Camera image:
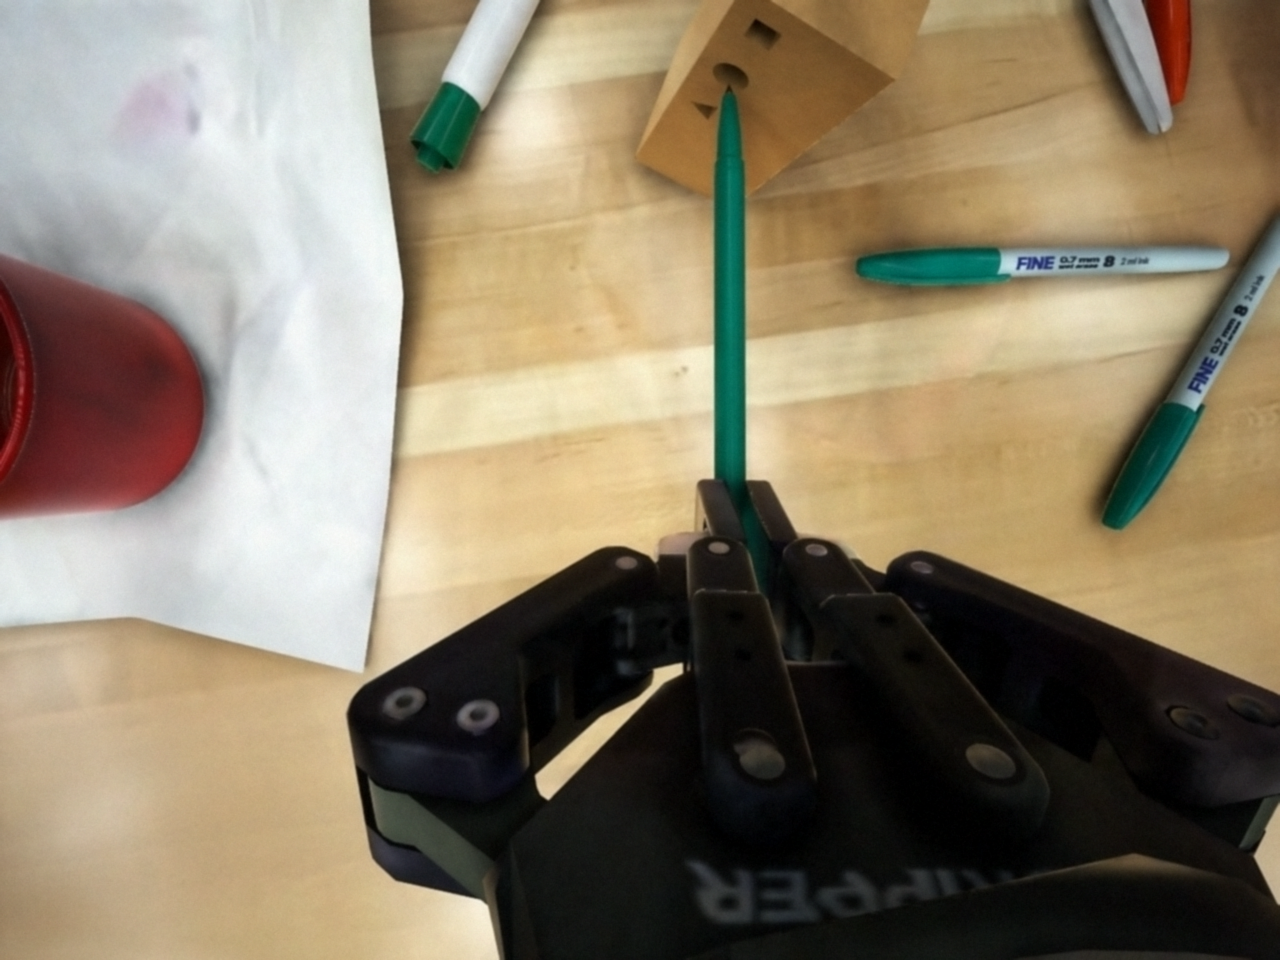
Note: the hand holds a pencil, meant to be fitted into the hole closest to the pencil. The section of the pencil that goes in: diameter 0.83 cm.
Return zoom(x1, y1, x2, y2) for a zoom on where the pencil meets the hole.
zoom(610, 40, 800, 230)
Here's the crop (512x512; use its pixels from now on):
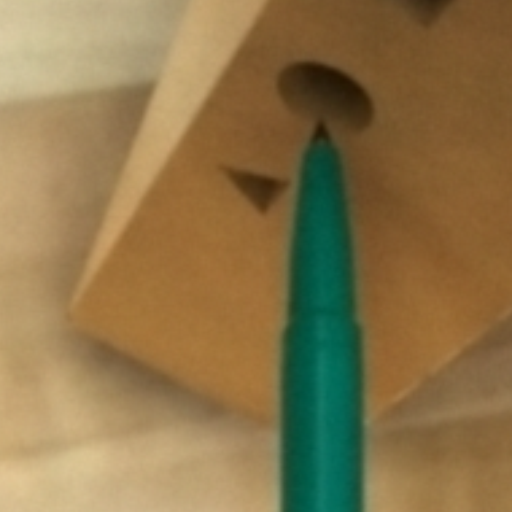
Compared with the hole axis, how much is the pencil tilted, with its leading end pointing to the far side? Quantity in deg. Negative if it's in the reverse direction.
5
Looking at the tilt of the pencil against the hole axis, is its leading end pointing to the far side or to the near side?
Far side
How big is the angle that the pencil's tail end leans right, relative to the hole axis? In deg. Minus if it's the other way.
21
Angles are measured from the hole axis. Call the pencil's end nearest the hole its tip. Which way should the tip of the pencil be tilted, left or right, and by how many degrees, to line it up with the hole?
Right, 21 degrees
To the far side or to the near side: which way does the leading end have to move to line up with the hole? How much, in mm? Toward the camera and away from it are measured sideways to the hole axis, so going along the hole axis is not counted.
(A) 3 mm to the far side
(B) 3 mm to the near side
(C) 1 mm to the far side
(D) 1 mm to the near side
B
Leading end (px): x=320, y=121
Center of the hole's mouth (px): x=325, y=98
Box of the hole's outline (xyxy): [277, 61, 374, 133]
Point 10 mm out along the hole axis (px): x=287, y=195
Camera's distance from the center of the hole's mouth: 20.3 cm
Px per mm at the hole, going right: 10.3
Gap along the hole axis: 0 mm
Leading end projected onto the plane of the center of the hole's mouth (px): x=321, y=119
